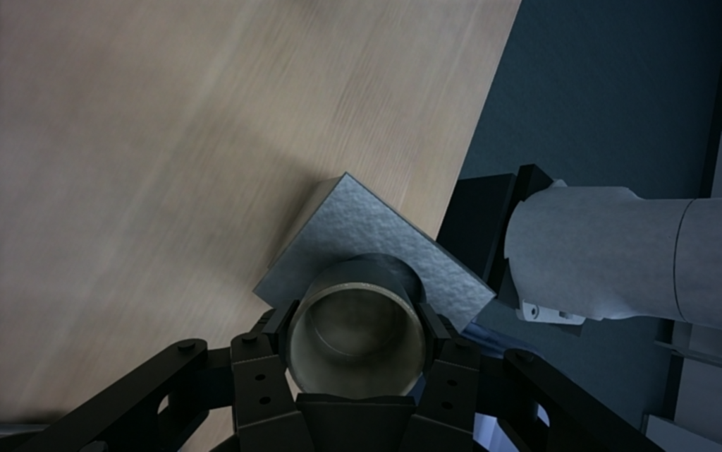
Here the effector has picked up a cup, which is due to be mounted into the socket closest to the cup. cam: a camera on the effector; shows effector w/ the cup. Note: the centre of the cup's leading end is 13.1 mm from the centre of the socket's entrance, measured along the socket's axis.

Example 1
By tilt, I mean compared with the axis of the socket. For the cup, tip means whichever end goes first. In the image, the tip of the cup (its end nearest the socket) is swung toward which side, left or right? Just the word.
left
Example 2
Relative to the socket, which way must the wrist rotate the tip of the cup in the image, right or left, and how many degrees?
Right, 4 degrees
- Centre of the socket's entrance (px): [374, 303]
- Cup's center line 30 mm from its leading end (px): [355, 340]
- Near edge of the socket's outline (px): [380, 252]
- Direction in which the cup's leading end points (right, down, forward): [-0.01, -0.14, 0.99]
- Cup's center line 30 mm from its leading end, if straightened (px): [350, 340]
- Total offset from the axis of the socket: 9.1 mm
